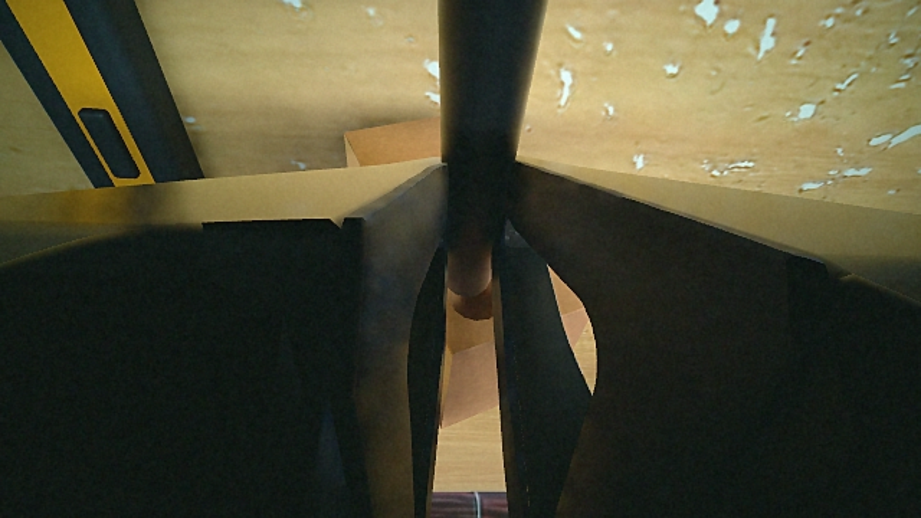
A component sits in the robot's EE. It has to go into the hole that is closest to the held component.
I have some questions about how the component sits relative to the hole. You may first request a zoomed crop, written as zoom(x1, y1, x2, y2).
zoom(300, 100, 590, 390)
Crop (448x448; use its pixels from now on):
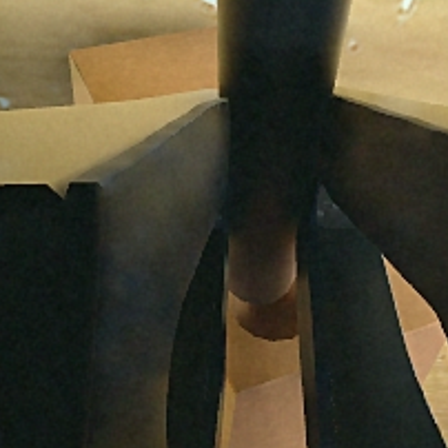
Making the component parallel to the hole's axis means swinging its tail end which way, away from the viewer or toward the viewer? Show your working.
If it were straight, the component would be seen about 39° from end-on
It's seen about 24° from end-on
Its tail end leans 39 - 24 = 15° toward the viewer, so its leading end points away from the viewer
Final answer: Away
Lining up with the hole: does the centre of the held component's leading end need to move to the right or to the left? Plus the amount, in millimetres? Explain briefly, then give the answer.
Leading end at (258, 273), hole at (272, 306)
Gap along the axis ≈ 5.4 mm
Pushed straight in, it lands at (254, 295)
Its miss has a component of 19.8 px to the left
Scale that way ≈ 6.44 px/mm
Offset = 19.8 / 6.44 = 3.1 mm
Final answer: 3.1 mm right
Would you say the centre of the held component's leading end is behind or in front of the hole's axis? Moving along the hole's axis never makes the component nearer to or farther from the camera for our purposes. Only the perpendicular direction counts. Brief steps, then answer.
Leading end at (258, 273), hole at (272, 306)
Gap along the axis ≈ 5.4 mm
Pushed straight in, it lands at (254, 295)
Its miss has a component of 7.5 px away from the viewer
Scale that way ≈ 5.13 px/mm
Offset = 7.5 / 5.13 = 1.5 mm
Final answer: Behind
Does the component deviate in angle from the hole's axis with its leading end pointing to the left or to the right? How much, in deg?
1 degree right
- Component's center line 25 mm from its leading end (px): (265, 189)
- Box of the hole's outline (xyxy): [231, 274, 313, 340]
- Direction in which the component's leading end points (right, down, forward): [-0.02, 0.43, 0.90]
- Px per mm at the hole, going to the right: 6.5
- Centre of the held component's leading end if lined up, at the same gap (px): (277, 284)
